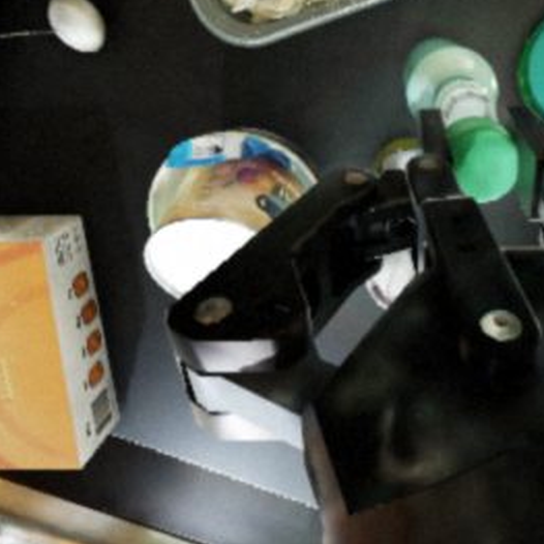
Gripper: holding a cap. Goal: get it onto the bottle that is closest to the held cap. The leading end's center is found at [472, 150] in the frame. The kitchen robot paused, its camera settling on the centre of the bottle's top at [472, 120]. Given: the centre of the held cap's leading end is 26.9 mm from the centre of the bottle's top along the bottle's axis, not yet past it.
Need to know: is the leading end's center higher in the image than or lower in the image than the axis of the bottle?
lower
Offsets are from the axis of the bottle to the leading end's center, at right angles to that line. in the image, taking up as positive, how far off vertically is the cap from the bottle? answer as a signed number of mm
-4.5 mm
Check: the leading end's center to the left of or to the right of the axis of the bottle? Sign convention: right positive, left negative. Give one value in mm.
-3.9
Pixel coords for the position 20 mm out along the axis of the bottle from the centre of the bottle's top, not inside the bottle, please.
[480, 132]
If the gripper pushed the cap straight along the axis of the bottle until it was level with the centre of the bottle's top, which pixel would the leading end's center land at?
[462, 131]
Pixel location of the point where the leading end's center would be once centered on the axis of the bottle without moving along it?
[484, 137]
